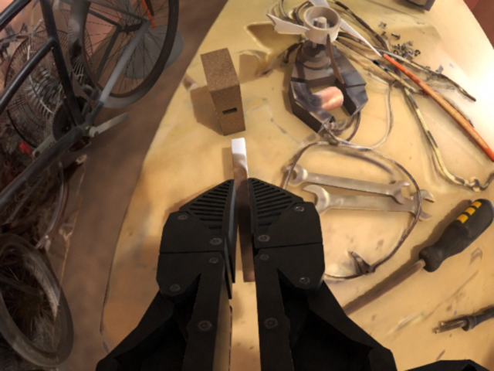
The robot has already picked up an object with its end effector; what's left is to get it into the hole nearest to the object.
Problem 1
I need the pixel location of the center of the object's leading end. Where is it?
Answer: (237, 139)
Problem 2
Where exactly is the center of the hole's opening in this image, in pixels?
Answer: (229, 111)
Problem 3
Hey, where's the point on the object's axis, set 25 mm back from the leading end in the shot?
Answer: (240, 173)
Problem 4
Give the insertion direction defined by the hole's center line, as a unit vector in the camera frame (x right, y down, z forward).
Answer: [-0.26, -0.93, 0.25]
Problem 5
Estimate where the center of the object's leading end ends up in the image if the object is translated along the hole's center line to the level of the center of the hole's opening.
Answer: (230, 115)
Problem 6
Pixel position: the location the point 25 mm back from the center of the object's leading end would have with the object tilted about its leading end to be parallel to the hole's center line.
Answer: (247, 172)
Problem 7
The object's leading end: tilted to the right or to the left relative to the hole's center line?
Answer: Right
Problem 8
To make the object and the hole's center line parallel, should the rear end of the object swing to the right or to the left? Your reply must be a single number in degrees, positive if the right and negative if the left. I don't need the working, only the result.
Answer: 10
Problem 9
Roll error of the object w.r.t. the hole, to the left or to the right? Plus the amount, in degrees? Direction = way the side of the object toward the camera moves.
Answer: Unclear from this view: somewhere between 21° left and 13° right. A closer look or another angle would help.
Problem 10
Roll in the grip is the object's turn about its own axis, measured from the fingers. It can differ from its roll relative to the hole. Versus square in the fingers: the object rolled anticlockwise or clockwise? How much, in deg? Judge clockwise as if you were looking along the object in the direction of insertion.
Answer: Can't tell exactly from this view: probably between 17° clockwise and 18° anticlockwise. I'd look again from closer, or from another side.
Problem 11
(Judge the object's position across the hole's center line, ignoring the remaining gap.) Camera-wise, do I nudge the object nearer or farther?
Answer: nearer
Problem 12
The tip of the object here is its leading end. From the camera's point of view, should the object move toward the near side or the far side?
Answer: Toward the near side.
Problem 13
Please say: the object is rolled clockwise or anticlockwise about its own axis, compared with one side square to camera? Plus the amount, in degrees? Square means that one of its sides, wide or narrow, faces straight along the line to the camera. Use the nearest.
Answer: Hard to tell from this view: probably between 11° clockwise and 23° anticlockwise. A closer look or another angle would help.
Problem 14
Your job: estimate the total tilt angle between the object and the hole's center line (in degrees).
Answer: 10
